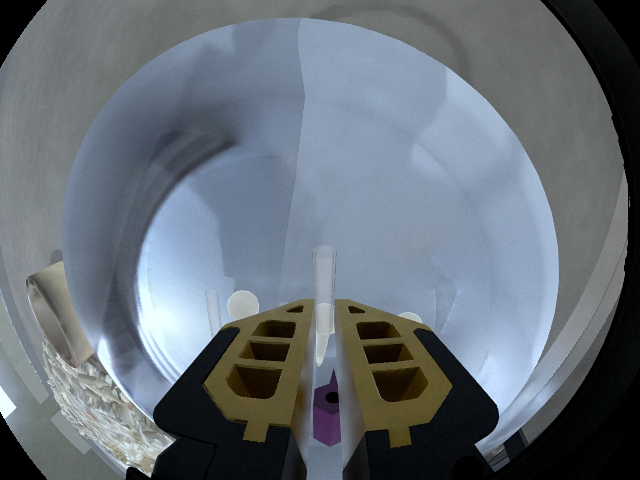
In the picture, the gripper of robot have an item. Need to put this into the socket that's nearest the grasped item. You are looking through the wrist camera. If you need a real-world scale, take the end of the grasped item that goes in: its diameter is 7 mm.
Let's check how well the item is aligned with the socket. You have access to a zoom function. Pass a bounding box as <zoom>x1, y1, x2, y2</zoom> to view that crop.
<zoom>200, 190, 430, 420</zoom>
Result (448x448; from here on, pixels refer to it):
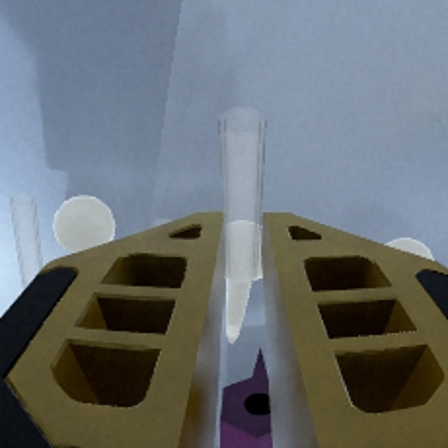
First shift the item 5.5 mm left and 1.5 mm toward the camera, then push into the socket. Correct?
Not yet. That move goes the wrong way. Tilt the item's rear end 20° away from the camera, pivoting on its leading end. Shift the item 5.5 mm right and 1.5 mm toward the camera. Then push it straight in.
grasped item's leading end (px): (241, 271)
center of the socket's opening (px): (259, 404)
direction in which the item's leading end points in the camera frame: [0.01, 0.81, 0.59]
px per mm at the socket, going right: 3.9
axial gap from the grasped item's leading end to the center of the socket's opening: 43.8 mm
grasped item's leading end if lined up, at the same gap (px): (267, 276)
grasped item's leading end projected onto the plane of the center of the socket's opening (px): (238, 399)
